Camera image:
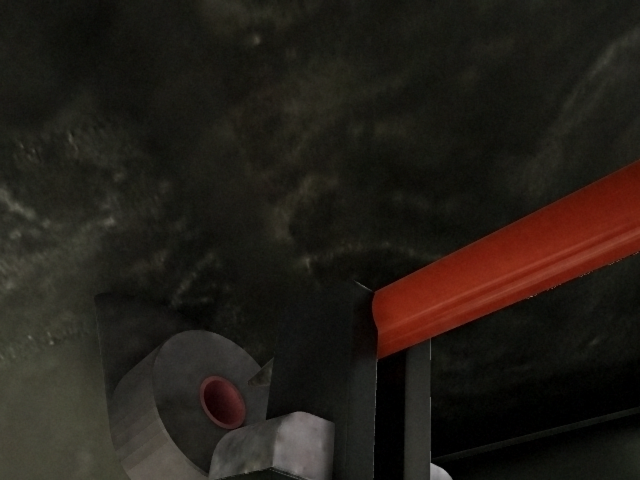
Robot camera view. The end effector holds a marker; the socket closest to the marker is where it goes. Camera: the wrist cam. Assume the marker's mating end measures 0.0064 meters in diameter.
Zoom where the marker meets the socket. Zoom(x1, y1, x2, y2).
zoom(170, 340, 280, 450)
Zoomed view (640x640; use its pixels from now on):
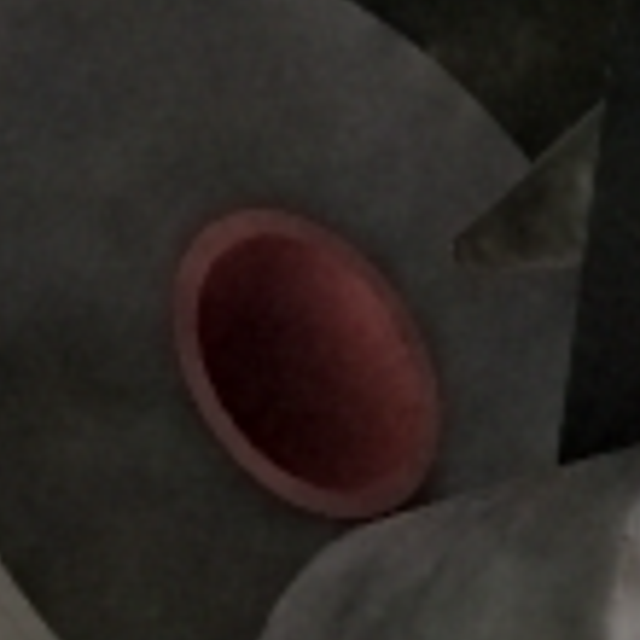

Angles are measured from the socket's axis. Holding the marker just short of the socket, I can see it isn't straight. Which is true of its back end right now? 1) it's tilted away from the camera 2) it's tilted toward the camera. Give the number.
2

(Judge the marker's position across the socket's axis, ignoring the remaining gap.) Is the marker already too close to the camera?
No

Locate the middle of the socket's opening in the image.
(309, 360)

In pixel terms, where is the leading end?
(460, 256)

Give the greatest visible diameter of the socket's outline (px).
280 px

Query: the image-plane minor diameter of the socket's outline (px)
189 px

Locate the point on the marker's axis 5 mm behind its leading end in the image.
(542, 219)

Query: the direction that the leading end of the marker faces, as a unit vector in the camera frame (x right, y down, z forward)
[-0.69, 0.41, 0.60]

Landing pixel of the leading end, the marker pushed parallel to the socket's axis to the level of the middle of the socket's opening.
(338, 346)

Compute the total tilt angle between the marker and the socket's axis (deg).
12.5°
